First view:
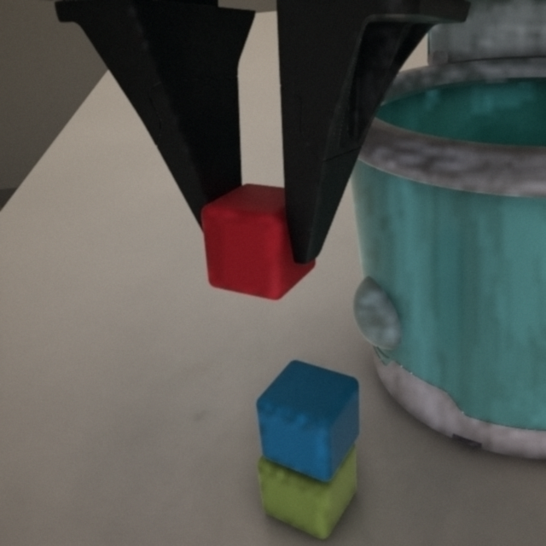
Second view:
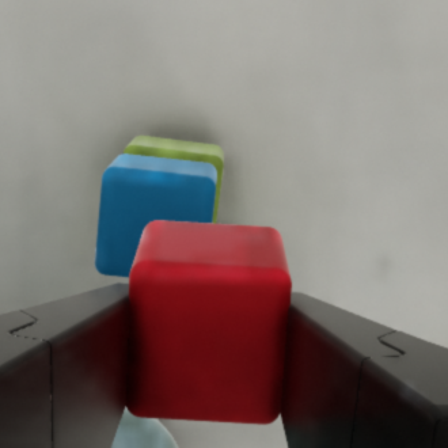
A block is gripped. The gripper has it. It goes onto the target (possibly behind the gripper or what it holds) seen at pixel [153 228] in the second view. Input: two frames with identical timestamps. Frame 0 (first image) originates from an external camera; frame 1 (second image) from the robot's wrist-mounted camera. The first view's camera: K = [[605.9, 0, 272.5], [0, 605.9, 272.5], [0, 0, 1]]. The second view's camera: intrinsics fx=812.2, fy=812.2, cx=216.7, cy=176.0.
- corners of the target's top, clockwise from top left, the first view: (292, 356), (359, 376), (325, 424), (254, 399)
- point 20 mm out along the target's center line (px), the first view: (304, 337)
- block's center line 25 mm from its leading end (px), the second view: (206, 347)
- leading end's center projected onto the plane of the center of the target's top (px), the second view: (212, 239)
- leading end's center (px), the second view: (209, 287)
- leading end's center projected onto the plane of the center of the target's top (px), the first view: (273, 374)
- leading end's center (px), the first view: (263, 278)
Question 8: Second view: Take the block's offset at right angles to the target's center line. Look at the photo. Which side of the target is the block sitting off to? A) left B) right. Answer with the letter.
B
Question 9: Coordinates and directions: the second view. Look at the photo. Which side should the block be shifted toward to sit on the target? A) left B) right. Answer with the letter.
A
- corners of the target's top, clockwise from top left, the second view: (103, 169), (214, 182), (202, 286), (94, 274)
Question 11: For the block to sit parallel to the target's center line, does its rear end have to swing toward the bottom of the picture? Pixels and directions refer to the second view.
no
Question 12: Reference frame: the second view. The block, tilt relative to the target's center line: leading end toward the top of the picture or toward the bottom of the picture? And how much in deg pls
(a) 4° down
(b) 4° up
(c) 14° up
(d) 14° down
b
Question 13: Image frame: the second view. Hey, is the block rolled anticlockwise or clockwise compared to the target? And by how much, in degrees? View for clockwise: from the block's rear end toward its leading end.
anticlockwise, 3°
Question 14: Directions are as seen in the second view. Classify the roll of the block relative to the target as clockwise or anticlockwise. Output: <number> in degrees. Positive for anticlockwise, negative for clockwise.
+3
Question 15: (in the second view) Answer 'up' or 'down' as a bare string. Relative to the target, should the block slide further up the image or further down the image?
up
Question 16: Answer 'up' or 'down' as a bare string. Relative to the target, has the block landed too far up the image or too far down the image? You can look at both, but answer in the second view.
down
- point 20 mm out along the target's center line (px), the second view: (145, 250)
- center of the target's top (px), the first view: (307, 387)
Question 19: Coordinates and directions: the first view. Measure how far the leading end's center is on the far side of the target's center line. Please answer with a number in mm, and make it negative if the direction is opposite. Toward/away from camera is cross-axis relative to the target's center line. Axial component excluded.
+8.3
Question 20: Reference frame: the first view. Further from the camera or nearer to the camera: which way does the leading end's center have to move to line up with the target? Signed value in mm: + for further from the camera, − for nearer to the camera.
-8.3
